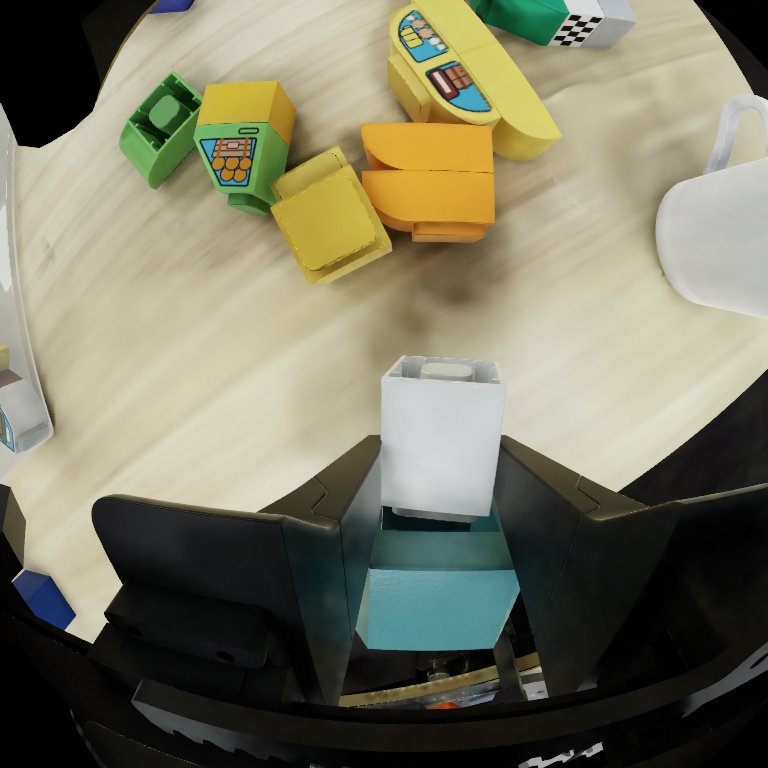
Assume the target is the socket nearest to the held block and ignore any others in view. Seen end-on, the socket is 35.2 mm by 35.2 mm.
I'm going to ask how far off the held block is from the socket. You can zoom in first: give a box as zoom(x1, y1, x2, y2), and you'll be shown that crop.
zoom(280, 310, 570, 600)
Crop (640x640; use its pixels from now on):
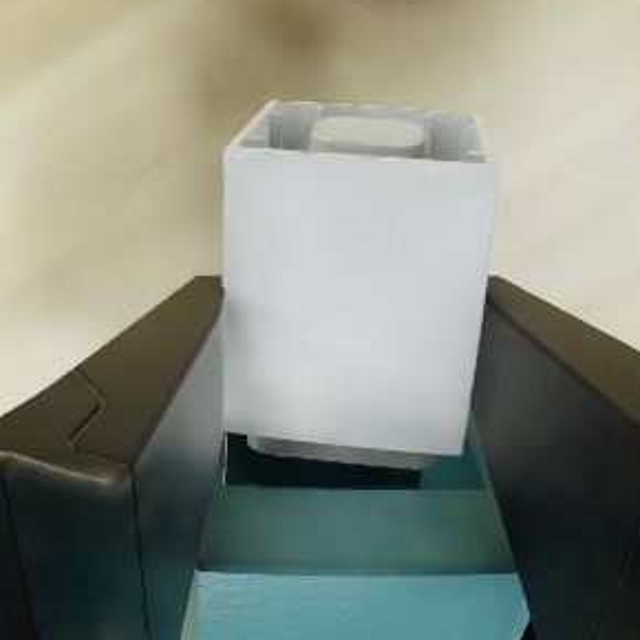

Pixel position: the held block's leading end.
[348, 414]

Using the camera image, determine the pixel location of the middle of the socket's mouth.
[346, 419]

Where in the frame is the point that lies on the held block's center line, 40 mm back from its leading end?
[367, 151]

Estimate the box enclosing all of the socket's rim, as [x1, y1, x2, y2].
[223, 358, 486, 489]

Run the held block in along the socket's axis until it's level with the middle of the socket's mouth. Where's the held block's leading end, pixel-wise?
[347, 419]

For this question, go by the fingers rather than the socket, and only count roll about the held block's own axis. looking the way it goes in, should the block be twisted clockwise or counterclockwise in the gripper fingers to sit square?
counterclockwise

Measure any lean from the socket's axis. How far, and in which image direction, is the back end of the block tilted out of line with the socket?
2° to the left

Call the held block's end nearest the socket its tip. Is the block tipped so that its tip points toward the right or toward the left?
Its tip points toward the right.

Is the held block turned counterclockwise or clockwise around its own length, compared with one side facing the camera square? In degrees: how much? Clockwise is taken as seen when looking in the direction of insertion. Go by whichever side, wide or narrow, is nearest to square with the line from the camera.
Clockwise, 3 degrees

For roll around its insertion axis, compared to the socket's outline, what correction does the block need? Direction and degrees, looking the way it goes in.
Counterclockwise 11°

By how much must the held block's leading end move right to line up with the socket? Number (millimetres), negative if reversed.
0

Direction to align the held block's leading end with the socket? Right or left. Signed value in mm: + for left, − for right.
0

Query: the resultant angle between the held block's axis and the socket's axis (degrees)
2 degrees
